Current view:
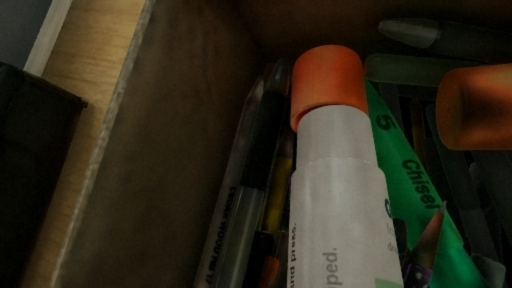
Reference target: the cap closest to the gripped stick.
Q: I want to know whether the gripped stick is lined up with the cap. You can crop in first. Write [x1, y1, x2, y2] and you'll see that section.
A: [230, 18, 500, 288]
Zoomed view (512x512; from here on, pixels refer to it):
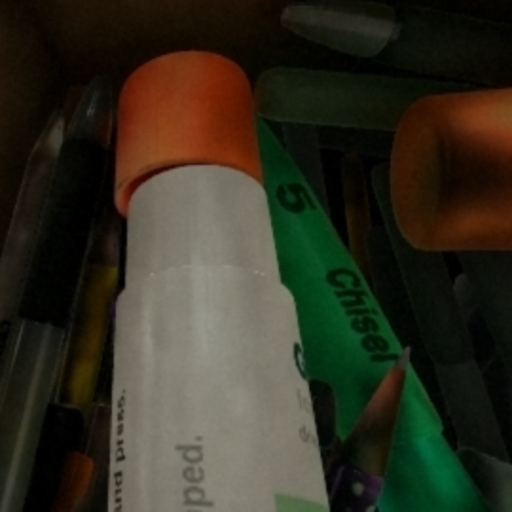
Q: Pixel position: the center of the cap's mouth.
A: [186, 201]
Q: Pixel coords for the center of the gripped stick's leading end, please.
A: [195, 209]
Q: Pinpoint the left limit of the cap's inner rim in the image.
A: [120, 204]
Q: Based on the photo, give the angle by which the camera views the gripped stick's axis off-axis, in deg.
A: 53°
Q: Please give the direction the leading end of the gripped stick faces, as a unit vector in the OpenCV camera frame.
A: [0.10, -0.83, 0.55]
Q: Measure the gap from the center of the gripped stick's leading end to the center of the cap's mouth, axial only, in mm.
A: 4 mm
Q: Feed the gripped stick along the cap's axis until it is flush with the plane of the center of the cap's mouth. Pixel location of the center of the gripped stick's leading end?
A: [194, 192]
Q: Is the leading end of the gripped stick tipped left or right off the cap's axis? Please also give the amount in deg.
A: left, 1°
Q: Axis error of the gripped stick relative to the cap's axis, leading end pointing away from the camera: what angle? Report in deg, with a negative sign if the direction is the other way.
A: 7
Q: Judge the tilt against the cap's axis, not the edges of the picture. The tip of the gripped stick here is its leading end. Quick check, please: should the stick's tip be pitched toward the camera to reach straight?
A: Yes
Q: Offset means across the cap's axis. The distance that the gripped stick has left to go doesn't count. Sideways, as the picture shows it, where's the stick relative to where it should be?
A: Too far right
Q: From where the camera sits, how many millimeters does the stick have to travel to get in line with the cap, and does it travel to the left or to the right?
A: 1 mm, to the left
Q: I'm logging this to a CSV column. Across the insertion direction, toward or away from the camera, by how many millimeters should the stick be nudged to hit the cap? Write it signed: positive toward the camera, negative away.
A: -3
